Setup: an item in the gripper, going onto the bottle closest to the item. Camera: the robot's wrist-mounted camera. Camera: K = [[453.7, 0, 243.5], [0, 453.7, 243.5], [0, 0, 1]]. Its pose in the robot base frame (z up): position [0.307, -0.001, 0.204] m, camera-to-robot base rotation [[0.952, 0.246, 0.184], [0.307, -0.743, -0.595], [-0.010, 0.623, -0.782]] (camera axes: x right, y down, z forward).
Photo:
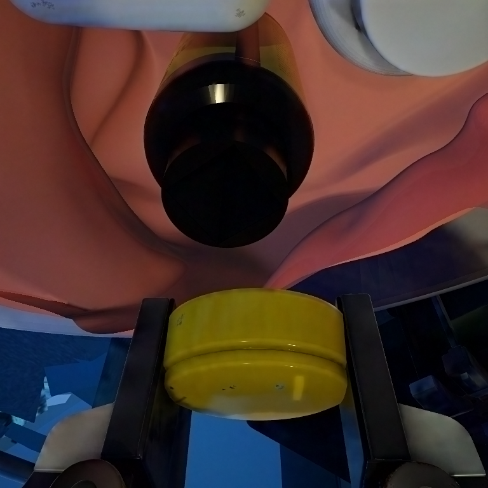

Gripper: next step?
Tilt the item's tail end 17.5° towards the camera, pivoting on its leading end. Move the item 8.2 mm left and 17.9 mm towards the camera. Then push it straight on.
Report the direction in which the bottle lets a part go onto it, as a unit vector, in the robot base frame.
[0.00, 0.00, -1.00]
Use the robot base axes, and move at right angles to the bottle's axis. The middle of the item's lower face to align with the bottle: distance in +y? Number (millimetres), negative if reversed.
14.8
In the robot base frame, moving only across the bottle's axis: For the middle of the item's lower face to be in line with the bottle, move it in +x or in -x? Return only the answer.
-x
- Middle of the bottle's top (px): (225, 198)
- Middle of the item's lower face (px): (256, 330)
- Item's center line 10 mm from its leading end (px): (256, 373)
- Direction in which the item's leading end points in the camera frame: [0.01, -0.83, 0.56]
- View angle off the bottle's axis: 32.9°
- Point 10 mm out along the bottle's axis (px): (223, 222)
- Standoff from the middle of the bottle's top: 26.7 mm
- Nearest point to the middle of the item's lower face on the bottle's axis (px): (219, 270)
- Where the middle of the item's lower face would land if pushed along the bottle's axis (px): (255, 254)
